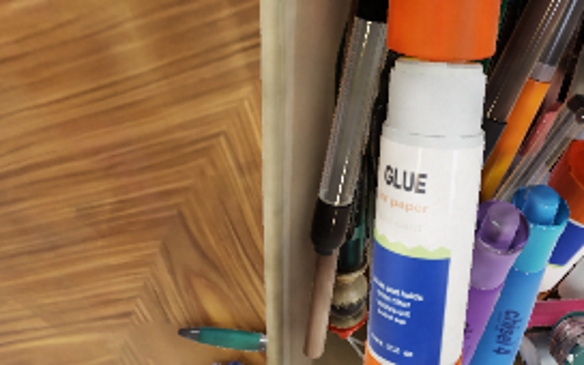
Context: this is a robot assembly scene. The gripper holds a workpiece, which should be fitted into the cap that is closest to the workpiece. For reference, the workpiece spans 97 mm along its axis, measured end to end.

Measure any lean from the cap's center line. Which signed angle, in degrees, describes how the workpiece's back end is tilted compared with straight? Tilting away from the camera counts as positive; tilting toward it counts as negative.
-8°

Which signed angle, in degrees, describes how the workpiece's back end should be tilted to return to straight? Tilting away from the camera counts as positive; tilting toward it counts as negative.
+8°
